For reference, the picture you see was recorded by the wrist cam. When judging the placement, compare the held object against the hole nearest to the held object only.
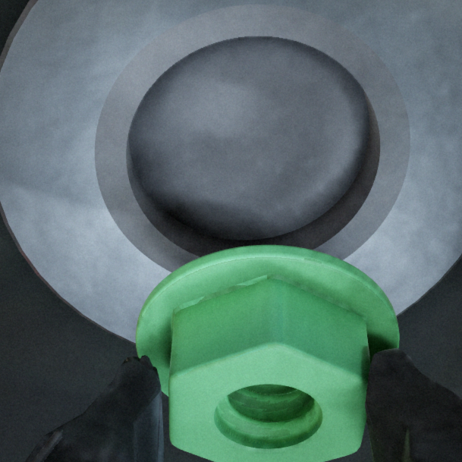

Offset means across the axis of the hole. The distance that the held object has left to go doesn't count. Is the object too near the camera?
No
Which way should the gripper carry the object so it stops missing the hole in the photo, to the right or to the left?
It should carry it to the right.
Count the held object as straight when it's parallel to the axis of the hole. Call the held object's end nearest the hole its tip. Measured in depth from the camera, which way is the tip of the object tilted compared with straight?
Toward the camera
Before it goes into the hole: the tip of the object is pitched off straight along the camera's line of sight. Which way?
Toward the lens
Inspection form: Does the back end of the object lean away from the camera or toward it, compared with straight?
The back end leans 11° away from the camera.
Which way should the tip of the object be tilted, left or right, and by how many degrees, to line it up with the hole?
Left, 7 degrees
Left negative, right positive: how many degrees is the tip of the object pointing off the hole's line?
7°
